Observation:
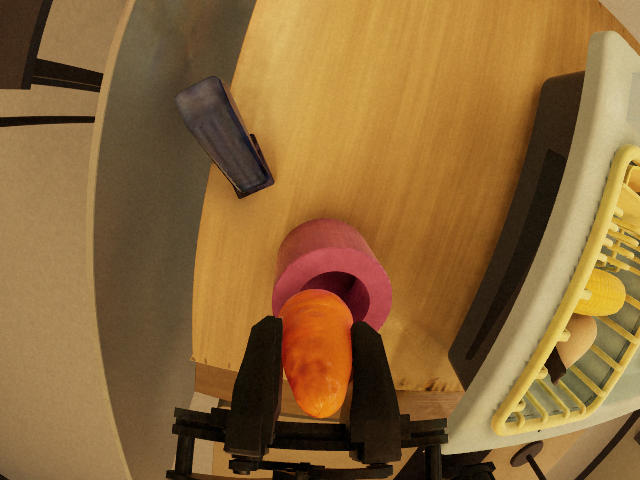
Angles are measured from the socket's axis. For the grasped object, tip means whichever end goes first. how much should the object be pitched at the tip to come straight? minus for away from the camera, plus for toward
+4°

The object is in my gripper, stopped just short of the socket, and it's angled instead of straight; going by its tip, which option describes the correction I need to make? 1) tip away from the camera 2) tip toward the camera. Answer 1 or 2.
2

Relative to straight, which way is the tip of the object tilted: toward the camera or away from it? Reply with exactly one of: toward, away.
away

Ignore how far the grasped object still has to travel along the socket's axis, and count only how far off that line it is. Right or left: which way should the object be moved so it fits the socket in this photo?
right

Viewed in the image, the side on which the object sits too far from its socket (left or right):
Left
